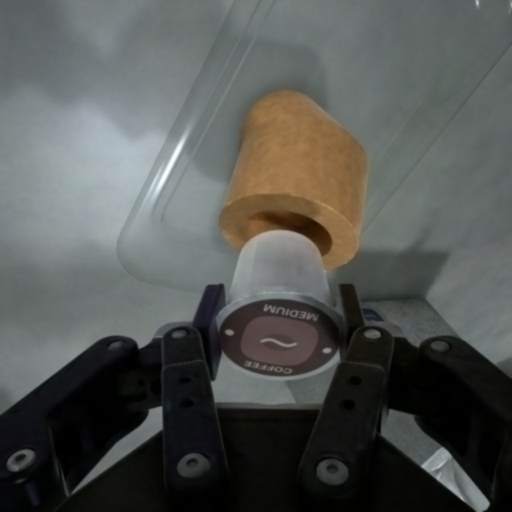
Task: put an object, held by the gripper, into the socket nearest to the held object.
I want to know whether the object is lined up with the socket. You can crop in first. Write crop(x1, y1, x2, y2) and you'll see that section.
crop(160, 190, 390, 420)
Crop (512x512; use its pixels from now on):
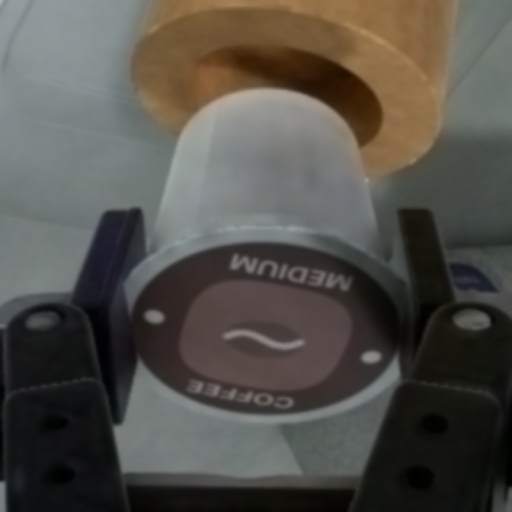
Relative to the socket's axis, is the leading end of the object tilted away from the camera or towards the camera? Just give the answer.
Away
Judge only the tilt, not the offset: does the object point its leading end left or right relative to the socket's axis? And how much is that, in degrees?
Left, 8°
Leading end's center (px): (267, 159)
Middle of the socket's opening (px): (281, 105)
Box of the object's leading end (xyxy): [176, 86, 359, 224]
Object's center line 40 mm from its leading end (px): (264, 318)
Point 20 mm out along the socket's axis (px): (262, 190)
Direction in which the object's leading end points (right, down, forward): [0.05, -0.65, 0.75]
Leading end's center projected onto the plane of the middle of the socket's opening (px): (279, 104)
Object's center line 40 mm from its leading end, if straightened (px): (223, 351)
